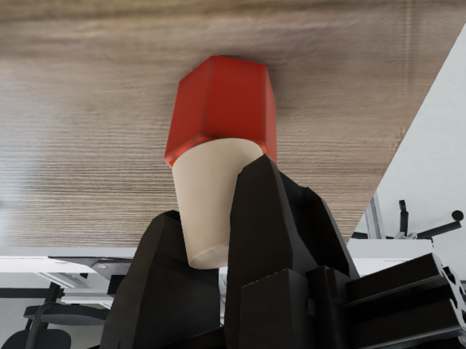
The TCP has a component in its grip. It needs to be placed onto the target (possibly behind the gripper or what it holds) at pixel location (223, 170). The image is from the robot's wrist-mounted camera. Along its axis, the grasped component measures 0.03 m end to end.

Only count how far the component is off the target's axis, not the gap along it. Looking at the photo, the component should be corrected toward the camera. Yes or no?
No
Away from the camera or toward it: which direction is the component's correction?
Away from the camera.
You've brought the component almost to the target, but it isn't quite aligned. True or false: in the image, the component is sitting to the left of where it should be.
True
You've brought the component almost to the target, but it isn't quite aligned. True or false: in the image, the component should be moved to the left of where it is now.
False
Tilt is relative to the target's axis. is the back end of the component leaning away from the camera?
yes
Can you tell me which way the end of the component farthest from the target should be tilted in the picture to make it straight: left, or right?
Left
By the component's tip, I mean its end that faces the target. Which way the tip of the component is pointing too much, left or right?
It points too much to the left.
